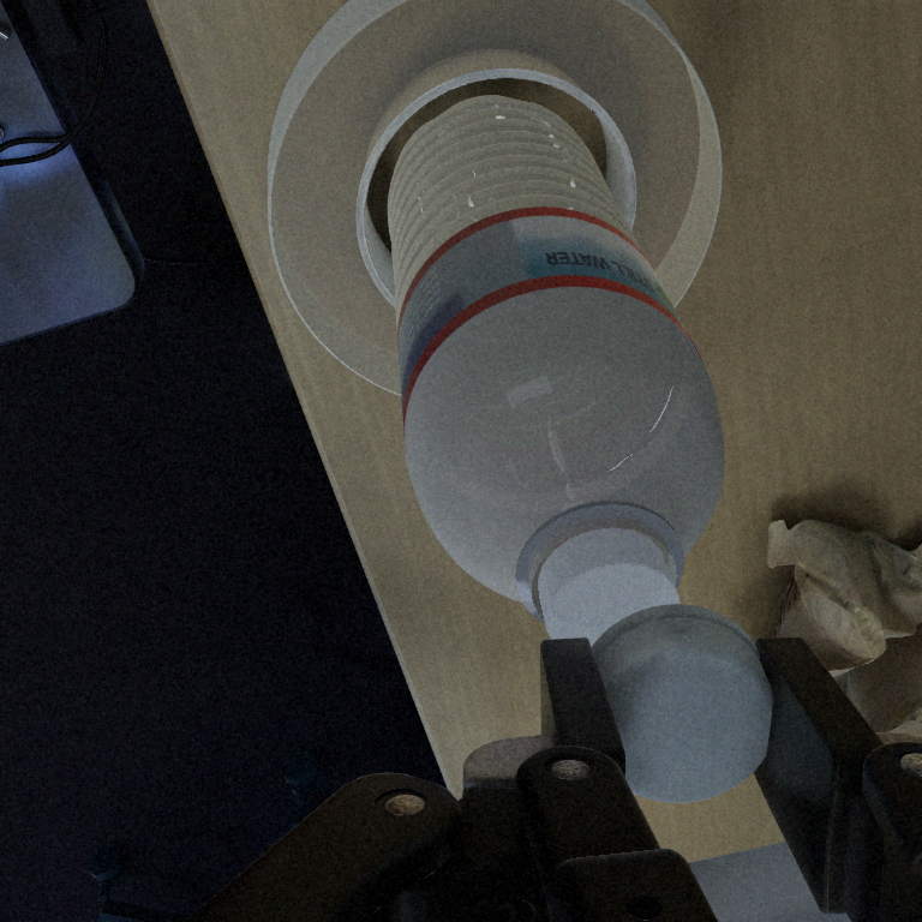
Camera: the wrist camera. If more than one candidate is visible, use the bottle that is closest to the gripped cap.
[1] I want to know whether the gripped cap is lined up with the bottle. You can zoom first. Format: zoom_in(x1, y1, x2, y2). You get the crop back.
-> zoom_in(500, 480, 830, 810)
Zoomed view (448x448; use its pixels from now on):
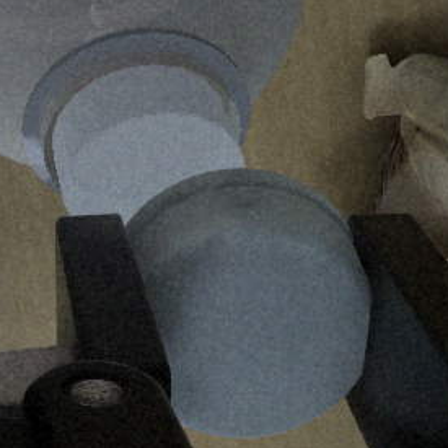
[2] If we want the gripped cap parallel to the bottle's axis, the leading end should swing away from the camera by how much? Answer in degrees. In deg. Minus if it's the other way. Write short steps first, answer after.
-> If it were straight, the gripped cap would be seen about 48° from end-on
It's seen about 34° from end-on
Its tail end leans 48 - 34 = 14° closer to the camera, so its leading end points farther from the camera
Answer: -14
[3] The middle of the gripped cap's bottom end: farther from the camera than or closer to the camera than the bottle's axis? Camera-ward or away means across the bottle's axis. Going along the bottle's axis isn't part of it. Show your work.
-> Leading end at (232, 278), bottle at (154, 184)
Gap along the axis ≈ 15.9 mm
Pushed straight on, it lands at (200, 181)
Its miss has a component of 10.4 px farther from the camera
Scale that way ≈ 6.01 px/mm
Offset = 10.4 / 6.01 = 1.7 mm
Answer: Farther
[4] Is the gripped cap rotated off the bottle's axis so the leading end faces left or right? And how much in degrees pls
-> Right, 1°
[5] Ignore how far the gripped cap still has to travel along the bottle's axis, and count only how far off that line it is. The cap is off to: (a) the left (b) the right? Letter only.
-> b
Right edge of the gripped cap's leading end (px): (355, 244)
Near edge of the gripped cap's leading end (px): (200, 172)
